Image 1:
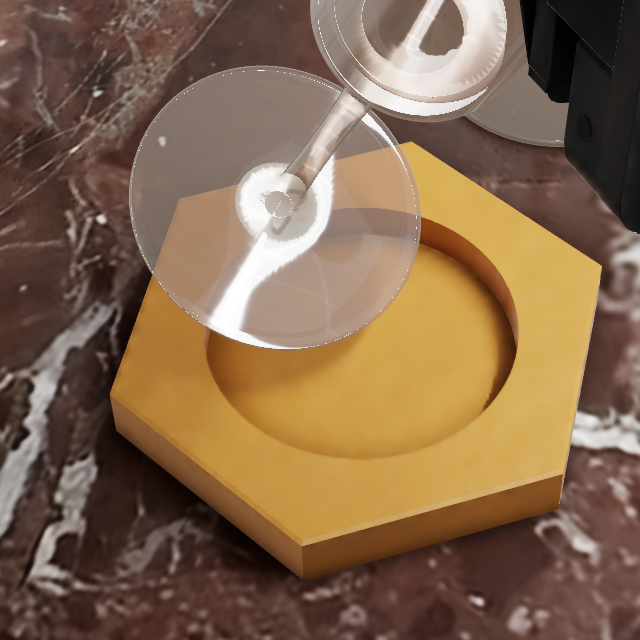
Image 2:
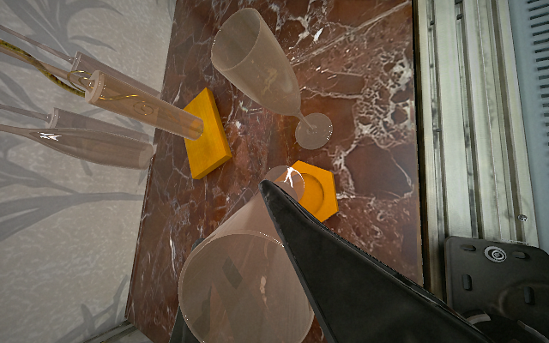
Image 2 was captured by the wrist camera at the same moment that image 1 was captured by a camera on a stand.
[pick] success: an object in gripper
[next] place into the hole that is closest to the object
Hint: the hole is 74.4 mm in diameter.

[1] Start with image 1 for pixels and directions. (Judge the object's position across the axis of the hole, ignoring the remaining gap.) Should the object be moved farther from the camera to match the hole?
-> No

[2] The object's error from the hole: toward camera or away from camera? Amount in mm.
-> Away from camera, 22 mm.

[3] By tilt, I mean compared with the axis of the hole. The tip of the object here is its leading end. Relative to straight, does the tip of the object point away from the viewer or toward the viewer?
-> away

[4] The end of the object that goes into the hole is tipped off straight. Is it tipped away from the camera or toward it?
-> away

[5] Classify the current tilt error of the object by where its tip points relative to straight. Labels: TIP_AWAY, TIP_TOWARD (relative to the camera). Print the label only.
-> TIP_AWAY

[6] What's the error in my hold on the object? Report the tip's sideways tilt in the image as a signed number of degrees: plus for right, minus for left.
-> -16°

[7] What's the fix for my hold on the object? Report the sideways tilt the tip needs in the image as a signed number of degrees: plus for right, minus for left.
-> 16°

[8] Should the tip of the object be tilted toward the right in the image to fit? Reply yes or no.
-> yes

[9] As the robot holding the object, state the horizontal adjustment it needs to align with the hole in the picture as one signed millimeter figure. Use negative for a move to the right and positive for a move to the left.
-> -19 mm
